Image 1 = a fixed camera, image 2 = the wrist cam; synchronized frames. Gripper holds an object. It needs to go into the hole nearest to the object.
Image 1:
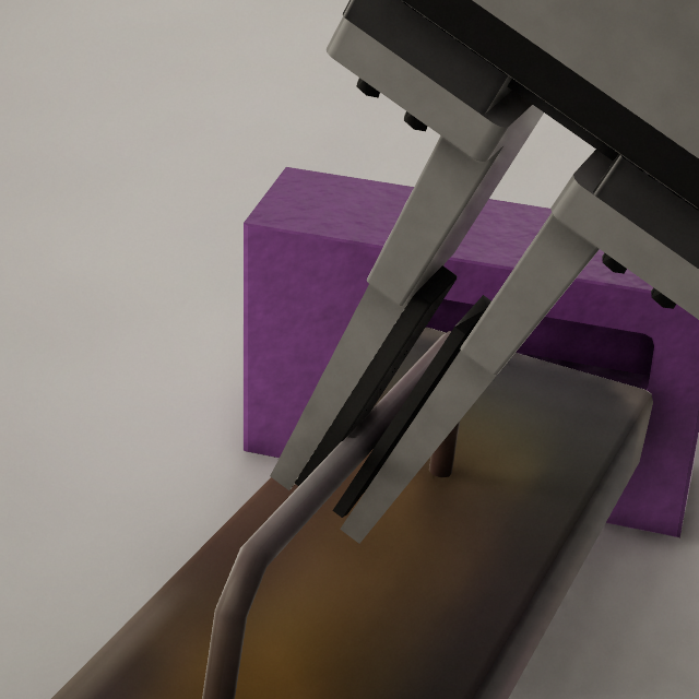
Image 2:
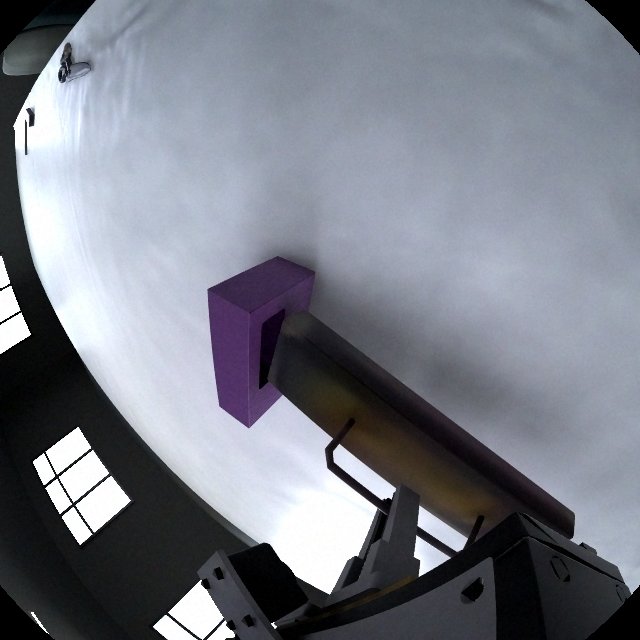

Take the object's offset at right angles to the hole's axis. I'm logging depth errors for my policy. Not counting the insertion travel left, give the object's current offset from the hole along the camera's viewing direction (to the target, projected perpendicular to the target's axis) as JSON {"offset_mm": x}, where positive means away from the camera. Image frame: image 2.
{"offset_mm": 2.1}
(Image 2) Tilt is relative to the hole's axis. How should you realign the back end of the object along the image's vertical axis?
Tilt it up
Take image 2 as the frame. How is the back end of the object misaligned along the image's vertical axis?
Tilted down
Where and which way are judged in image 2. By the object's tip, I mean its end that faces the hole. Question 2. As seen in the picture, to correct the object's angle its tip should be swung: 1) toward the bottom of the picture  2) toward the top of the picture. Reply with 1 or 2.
1
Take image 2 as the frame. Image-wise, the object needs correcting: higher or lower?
Lower
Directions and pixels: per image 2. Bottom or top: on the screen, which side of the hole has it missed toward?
top
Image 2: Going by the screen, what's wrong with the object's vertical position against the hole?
It's high
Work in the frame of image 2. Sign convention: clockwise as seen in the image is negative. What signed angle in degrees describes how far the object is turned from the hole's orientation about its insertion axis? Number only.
-3
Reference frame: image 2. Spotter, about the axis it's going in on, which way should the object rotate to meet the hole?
Counterclockwise
